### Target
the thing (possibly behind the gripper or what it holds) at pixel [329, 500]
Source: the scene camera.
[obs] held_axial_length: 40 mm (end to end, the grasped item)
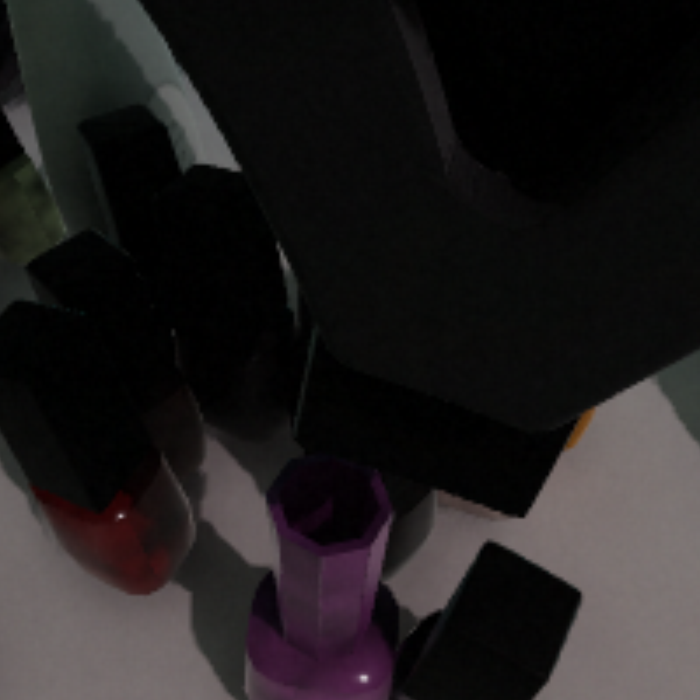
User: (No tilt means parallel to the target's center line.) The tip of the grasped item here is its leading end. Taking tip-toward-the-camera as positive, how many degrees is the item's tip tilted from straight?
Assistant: 5.5 degrees
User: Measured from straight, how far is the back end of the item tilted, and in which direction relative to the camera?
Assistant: 5.5°, away from the camera
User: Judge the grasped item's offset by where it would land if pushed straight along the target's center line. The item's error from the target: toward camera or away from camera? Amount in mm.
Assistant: Toward camera, 3.5 mm.
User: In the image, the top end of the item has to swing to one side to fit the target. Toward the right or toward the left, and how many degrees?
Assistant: Toward the left, 7.0°
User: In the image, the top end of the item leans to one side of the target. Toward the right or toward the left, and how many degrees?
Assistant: Toward the right, 7.0°
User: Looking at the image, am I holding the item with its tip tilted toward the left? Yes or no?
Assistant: Yes
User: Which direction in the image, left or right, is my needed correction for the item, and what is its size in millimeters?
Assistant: Left, 8.6 mm
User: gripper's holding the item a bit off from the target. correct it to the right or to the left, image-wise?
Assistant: to the left
